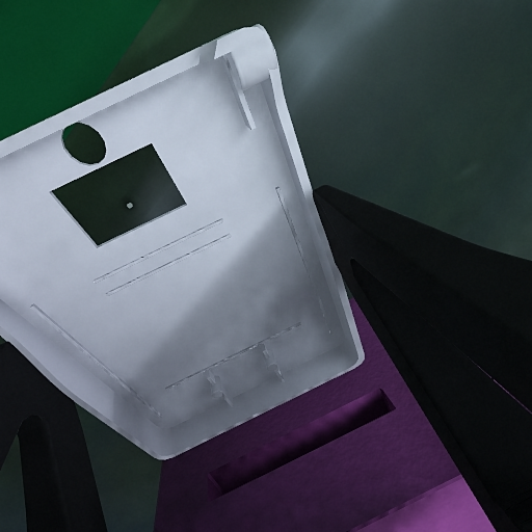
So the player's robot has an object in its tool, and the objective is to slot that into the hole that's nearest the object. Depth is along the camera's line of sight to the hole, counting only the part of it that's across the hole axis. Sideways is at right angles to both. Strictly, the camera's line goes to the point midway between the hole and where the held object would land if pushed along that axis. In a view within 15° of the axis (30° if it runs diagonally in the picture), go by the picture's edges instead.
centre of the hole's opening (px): (298, 442)
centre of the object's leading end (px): (260, 399)
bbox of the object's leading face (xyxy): [163, 341, 364, 463]
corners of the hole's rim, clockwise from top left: (207, 473), (380, 387), (396, 409), (207, 502)
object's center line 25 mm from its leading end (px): (227, 353)
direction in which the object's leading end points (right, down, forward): [0.35, 0.73, 0.59]
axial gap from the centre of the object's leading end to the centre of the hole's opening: 25 mm
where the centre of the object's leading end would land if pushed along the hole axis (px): (290, 448)
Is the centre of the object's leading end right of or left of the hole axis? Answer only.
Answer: left
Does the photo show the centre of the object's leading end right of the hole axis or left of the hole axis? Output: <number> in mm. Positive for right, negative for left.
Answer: -3
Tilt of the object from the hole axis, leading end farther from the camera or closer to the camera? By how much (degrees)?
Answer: 13° farther
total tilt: 13°
